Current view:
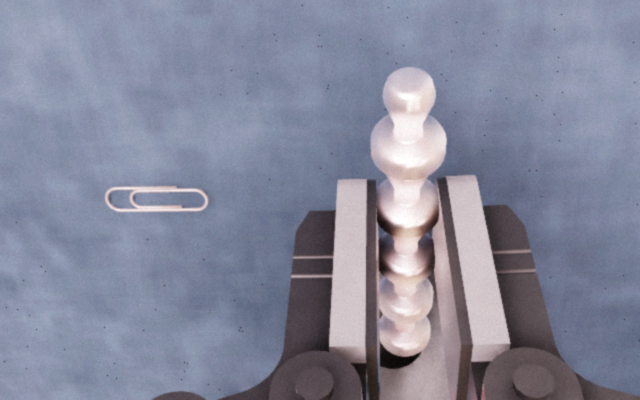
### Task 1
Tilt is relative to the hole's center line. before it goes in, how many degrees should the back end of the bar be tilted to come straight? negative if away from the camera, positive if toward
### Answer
+8°
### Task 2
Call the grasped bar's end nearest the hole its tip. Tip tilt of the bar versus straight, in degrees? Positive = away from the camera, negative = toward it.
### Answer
-8°
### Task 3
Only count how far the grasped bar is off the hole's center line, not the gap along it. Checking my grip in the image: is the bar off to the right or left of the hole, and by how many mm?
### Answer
Right, 3 mm
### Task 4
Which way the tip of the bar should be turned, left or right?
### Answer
It should be turned to the right.
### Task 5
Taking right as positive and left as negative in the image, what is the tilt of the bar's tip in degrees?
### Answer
-4°
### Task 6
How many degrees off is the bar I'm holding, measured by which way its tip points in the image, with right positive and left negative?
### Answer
-4°
